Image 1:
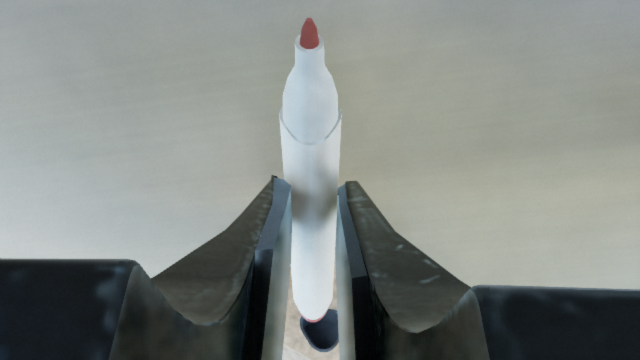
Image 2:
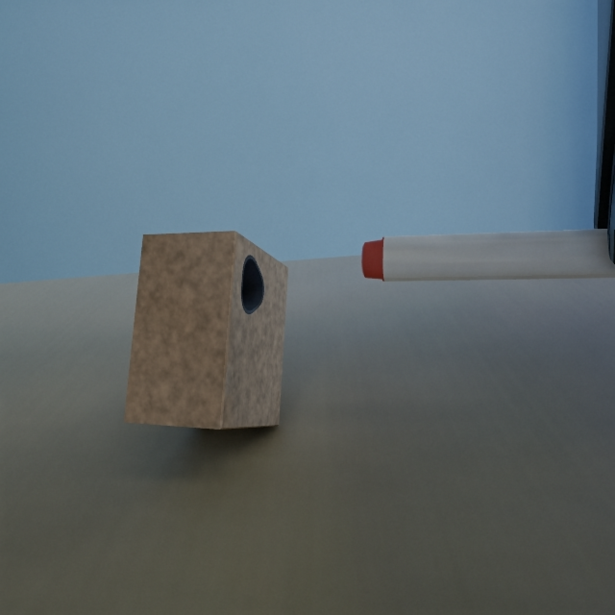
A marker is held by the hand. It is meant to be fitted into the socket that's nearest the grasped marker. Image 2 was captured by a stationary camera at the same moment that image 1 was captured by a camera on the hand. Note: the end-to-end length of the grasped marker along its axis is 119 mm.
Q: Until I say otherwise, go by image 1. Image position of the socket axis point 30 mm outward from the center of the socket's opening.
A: (328, 295)

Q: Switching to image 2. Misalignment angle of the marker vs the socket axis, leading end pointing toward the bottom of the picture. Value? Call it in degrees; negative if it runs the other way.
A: 0

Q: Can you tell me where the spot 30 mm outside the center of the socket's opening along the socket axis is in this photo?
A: (353, 284)

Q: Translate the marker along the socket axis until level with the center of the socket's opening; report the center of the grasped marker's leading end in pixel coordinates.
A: (256, 263)

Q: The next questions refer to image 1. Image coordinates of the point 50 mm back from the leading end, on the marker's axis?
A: (312, 229)

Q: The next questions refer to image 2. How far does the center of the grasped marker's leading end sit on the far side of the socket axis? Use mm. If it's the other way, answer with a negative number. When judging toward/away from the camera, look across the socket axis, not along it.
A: +3.6

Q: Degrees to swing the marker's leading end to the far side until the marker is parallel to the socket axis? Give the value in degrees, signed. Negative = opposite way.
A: +3

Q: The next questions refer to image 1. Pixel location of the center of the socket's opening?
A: (323, 327)

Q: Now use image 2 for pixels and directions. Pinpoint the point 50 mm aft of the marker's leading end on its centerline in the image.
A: (557, 256)

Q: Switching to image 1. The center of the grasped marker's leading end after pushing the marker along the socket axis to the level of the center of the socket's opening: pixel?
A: (308, 341)

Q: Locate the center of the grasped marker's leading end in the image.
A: (313, 307)

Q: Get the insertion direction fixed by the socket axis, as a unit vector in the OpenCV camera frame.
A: [-0.06, 0.55, 0.83]

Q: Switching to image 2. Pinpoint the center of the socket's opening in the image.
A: (252, 285)

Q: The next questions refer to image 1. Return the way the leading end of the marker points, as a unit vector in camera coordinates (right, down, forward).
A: [0.00, 0.56, 0.83]

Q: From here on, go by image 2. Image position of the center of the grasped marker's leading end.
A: (363, 260)

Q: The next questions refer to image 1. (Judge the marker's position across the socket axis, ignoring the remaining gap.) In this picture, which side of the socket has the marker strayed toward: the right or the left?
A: It has strayed toward the left.

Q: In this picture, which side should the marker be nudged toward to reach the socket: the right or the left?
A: It should be nudged toward the right.
